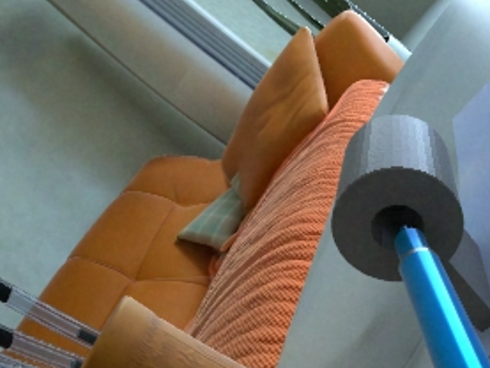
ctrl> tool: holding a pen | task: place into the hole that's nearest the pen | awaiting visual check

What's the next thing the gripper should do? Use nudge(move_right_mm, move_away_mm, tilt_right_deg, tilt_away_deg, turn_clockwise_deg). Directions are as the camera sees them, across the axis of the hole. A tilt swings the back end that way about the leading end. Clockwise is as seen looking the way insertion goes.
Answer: nudge(-1.9, 0.7, -9, 4, 0)

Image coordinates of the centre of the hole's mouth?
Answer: (397,228)

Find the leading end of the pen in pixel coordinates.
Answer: (404,227)

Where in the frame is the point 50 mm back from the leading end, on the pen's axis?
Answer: (443,323)

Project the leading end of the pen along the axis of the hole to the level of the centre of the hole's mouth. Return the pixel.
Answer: (404,226)

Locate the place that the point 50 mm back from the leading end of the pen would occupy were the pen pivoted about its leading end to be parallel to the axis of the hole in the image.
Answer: (410,337)
